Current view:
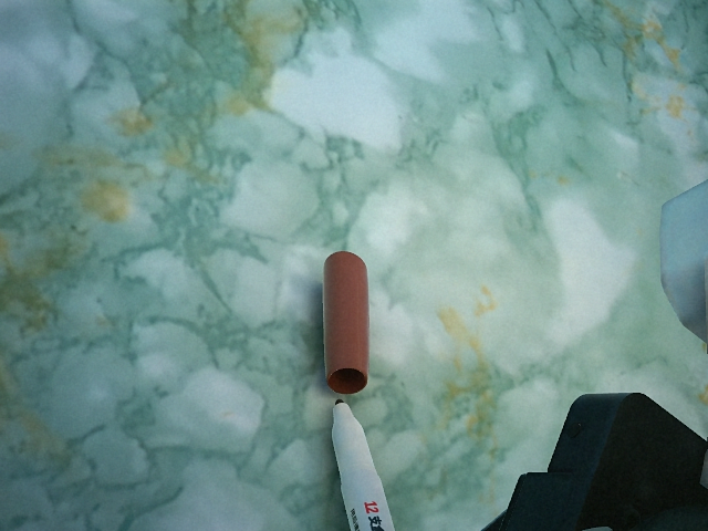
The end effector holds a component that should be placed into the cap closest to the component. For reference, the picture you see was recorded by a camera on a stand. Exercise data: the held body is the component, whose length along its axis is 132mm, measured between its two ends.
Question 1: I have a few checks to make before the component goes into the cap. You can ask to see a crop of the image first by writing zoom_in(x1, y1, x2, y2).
zoom_in(260, 330, 410, 480)
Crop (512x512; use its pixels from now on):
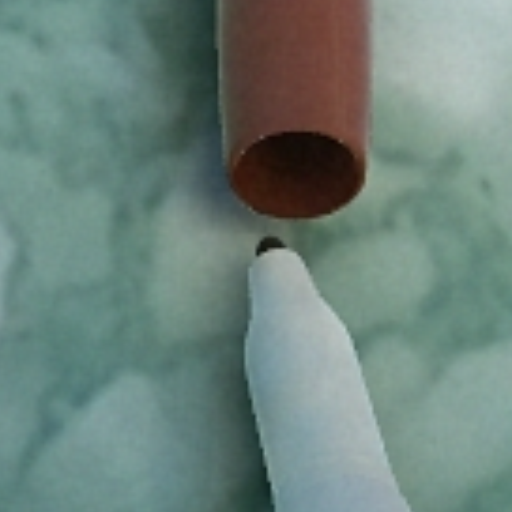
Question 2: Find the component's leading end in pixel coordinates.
[268, 239]
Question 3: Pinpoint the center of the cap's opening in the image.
[296, 174]
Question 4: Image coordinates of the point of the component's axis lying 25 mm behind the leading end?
[325, 456]
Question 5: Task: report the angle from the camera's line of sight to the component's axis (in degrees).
41°
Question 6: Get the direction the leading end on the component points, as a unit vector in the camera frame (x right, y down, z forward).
[-0.17, -0.58, 0.79]
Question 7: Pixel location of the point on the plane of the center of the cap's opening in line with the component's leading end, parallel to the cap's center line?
[268, 214]
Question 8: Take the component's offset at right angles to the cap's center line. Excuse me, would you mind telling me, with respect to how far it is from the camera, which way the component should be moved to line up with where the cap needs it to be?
Nearer the camera
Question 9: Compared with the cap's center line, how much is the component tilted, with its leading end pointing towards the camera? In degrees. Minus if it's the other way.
-8
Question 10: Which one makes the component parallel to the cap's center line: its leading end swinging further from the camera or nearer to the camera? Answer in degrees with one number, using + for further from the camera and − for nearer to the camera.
-8
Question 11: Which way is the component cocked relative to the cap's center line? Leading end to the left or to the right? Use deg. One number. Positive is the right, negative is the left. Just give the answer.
-9
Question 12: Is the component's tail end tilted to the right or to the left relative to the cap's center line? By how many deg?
Right, 9°
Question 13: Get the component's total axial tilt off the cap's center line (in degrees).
12°
